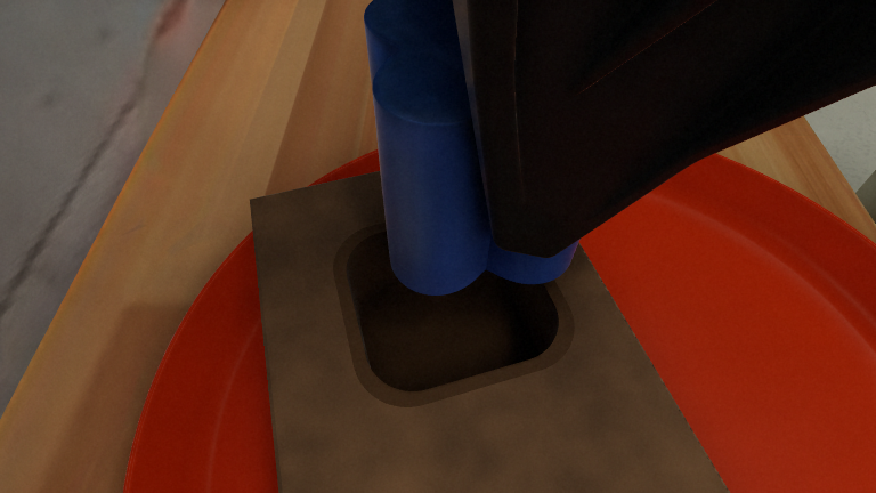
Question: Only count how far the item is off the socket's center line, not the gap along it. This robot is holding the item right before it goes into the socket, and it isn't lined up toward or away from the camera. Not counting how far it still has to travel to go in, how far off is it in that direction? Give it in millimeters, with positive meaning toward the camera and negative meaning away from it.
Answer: -15 mm
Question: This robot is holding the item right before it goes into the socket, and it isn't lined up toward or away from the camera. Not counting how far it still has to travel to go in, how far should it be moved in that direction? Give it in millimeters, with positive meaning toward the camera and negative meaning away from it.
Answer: +15 mm
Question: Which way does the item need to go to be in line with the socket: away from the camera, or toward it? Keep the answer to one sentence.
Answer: It needs to go toward the camera.
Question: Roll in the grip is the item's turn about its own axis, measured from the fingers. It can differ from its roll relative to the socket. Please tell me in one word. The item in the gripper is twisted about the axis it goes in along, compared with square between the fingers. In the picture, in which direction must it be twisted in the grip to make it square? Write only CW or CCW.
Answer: CCW
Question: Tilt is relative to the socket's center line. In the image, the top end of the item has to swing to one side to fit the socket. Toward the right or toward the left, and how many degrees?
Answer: Toward the left, 2°
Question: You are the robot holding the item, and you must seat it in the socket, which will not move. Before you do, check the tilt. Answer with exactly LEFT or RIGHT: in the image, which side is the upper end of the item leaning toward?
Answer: RIGHT
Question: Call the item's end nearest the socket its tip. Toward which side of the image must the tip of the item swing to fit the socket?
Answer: Right
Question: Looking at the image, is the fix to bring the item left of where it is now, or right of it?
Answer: The fix is to bring it left.
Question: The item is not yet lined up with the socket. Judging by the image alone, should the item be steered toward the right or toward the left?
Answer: Toward the left
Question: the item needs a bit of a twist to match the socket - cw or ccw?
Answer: ccw
